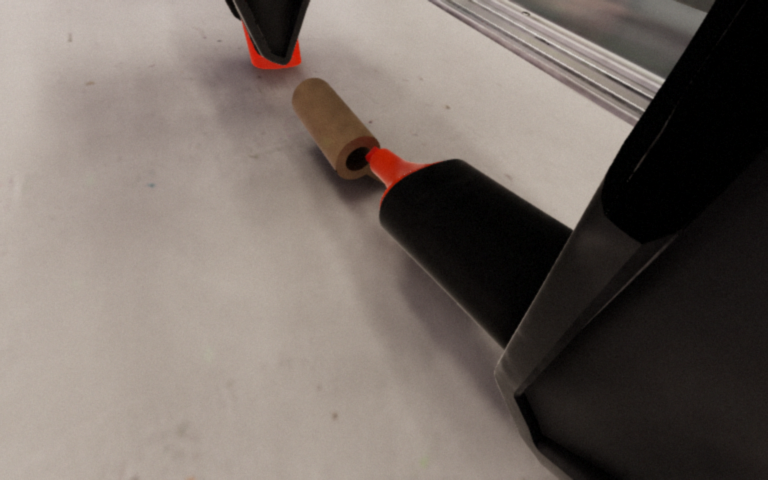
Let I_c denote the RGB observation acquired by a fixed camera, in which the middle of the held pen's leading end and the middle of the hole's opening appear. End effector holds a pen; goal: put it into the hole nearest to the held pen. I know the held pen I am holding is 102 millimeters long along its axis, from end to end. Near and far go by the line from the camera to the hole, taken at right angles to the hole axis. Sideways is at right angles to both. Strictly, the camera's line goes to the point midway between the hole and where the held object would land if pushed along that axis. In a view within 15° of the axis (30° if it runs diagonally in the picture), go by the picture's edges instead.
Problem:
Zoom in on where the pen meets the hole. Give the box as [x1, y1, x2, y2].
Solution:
[320, 100, 430, 210]
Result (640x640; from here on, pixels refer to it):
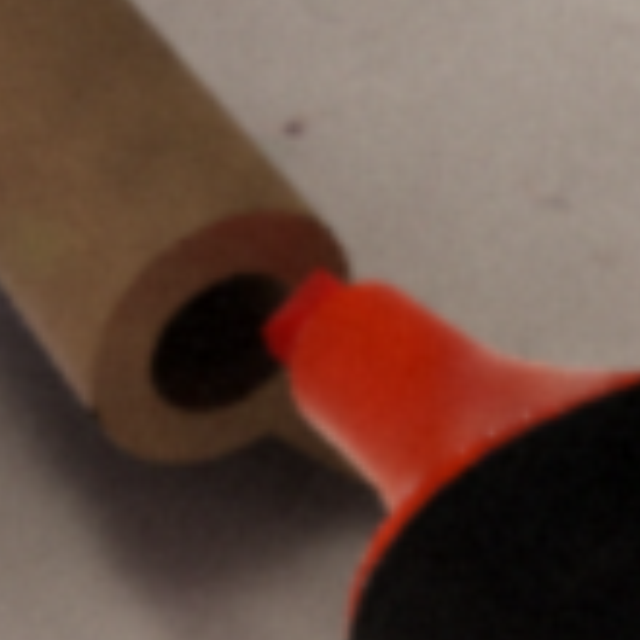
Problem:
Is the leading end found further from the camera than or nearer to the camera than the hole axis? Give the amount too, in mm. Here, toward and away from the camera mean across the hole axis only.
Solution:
0 mm
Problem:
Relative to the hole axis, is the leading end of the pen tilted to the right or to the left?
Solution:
left
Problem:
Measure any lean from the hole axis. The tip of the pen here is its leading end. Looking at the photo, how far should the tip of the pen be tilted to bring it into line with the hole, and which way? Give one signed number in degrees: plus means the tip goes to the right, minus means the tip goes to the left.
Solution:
8°
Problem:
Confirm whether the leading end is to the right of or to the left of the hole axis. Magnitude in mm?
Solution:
right, 4 mm
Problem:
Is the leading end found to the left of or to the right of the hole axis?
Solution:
right
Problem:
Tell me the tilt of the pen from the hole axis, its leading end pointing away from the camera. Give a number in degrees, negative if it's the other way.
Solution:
11
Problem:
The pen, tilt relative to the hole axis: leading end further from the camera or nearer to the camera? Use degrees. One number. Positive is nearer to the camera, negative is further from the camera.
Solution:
-11
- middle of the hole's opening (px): (227, 345)
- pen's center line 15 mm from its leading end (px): (449, 428)
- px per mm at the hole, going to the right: 18.5
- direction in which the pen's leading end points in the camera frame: [-0.54, -0.60, 0.58]
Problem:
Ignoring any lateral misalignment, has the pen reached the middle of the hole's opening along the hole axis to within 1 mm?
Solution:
yes
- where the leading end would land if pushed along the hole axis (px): (282, 295)
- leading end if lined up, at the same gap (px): (233, 353)
